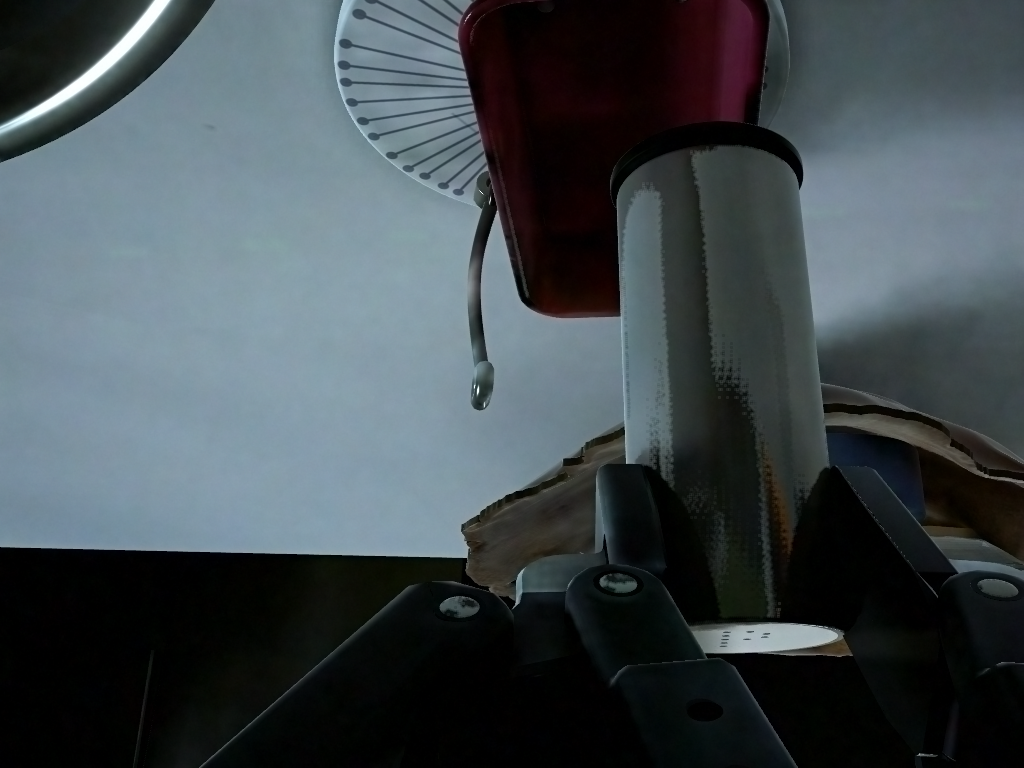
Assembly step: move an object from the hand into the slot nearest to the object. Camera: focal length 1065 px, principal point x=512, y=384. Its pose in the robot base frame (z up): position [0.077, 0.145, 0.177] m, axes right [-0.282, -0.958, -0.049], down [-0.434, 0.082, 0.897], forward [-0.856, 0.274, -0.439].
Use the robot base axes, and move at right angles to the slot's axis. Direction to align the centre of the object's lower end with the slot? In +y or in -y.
+y

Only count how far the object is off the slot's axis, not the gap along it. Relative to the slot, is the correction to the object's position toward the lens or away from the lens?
Away from the lens

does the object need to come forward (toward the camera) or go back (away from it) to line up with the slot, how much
back, 11 mm

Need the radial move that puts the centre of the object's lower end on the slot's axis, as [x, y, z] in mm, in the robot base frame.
[-8.8, 17.0, 0.0]

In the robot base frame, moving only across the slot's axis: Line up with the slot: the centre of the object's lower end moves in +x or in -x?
-x

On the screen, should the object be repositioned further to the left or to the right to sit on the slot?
It should be repositioned further to the left.

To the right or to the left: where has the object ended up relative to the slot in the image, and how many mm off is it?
To the right, 15 mm

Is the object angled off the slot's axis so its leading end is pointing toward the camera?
yes

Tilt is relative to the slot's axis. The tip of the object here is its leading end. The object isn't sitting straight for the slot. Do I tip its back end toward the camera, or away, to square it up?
Toward

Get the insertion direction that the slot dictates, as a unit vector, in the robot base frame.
[0.00, 0.00, -1.00]

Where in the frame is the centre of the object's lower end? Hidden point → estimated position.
x=704, y=176

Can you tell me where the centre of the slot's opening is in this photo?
x=621, y=186

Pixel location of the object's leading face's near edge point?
x=708, y=119

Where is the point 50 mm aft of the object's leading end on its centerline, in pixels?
x=723, y=439

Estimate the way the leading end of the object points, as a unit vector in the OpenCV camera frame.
[0.01, -0.93, 0.37]

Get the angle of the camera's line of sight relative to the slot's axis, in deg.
53°

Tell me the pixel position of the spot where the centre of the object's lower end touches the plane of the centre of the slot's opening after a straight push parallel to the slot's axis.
x=703, y=145

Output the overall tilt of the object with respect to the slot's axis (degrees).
5°
